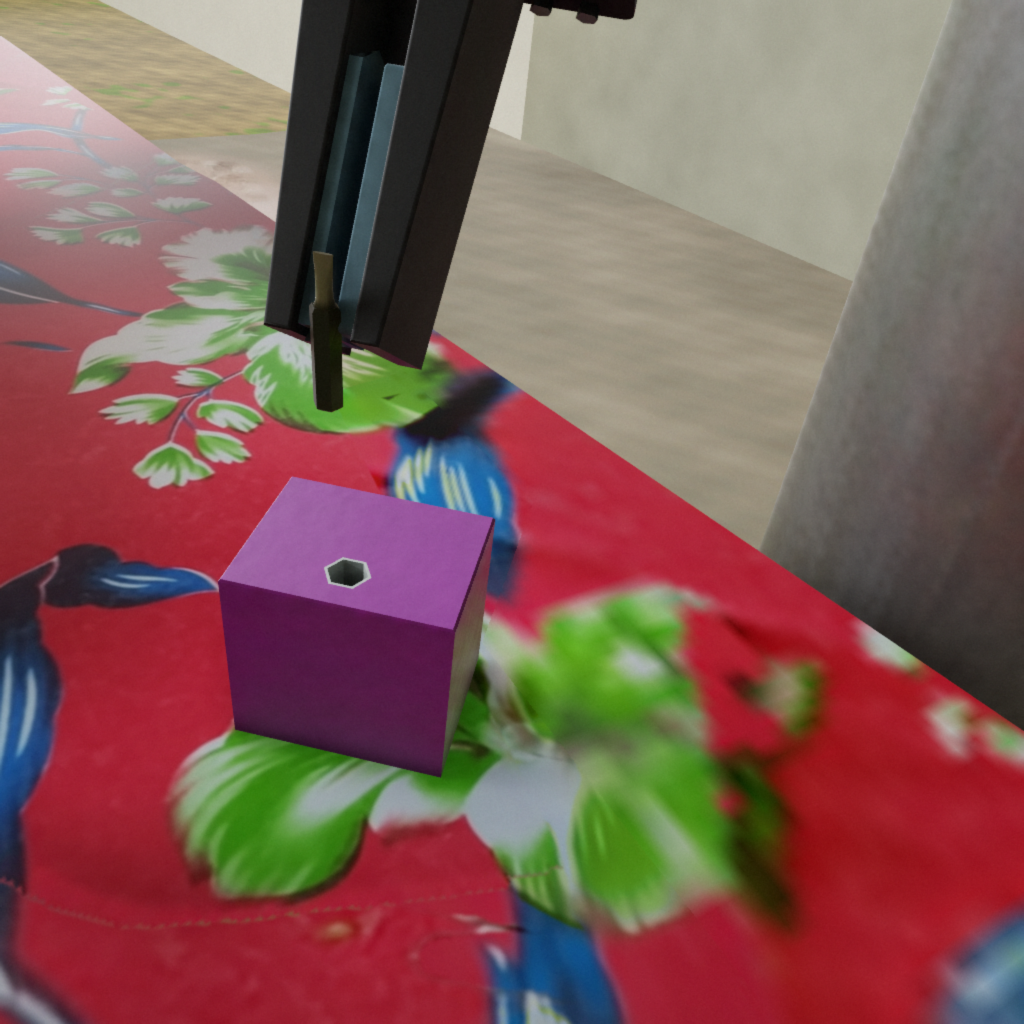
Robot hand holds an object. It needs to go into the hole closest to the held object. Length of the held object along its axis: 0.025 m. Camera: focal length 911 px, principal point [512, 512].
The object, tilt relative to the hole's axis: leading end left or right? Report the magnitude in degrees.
1 degree right

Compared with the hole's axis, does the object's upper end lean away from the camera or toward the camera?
Toward

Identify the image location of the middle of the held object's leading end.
[328, 405]

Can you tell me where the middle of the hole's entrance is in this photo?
[347, 572]

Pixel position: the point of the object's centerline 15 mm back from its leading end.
[325, 318]

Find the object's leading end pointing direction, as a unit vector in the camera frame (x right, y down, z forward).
[-0.10, 0.75, 0.65]

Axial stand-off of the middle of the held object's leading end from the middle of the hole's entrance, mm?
34.0 mm

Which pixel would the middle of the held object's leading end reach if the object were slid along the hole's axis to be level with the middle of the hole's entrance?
[331, 572]
